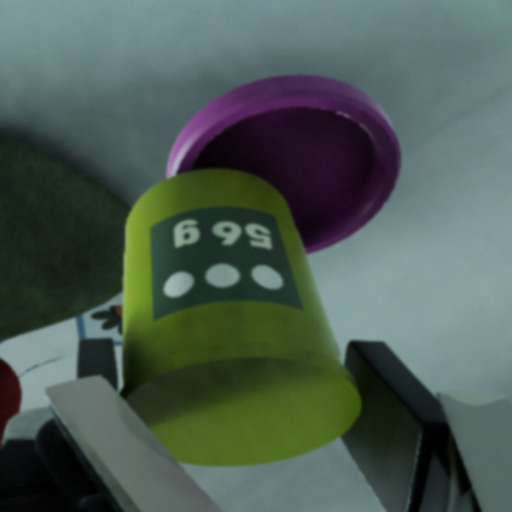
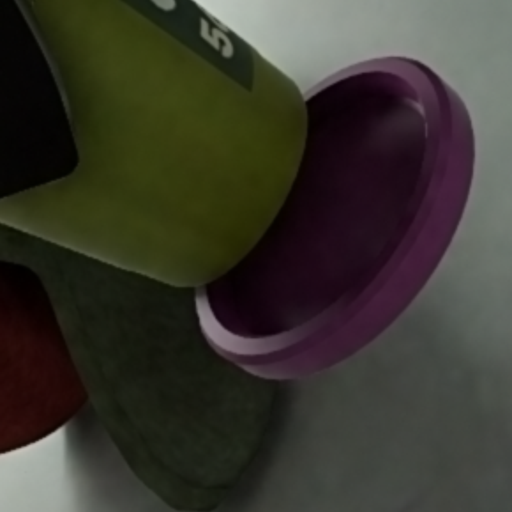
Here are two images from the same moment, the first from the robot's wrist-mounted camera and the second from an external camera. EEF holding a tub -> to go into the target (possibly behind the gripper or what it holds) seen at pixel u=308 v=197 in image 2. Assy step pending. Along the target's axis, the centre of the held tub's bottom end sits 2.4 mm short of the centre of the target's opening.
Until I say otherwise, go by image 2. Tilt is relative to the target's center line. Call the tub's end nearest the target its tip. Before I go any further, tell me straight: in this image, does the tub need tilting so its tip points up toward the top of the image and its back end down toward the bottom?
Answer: No
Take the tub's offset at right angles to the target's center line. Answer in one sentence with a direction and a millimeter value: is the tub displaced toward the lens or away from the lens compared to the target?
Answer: It is displaced 17.9 mm away from the lens.
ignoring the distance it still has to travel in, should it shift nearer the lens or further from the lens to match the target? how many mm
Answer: nearer the lens, 17.9 mm
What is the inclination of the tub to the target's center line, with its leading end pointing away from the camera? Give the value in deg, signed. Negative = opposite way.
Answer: -0.3
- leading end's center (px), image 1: [206, 222]
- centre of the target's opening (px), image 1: [283, 186]
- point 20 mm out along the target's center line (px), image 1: [295, 253]
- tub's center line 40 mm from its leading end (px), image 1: [222, 376]
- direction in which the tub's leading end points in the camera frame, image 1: [0.01, -0.82, 0.57]
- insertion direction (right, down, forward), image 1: [0.03, -0.78, 0.63]
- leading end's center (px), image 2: [232, 181]
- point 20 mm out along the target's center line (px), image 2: [204, 122]
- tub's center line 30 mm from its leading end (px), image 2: [72, 88]
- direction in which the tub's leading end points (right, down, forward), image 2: [0.77, 0.48, 0.43]
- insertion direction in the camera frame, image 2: [0.72, 0.54, 0.43]
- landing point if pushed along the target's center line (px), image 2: [242, 188]
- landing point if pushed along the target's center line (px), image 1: [205, 215]
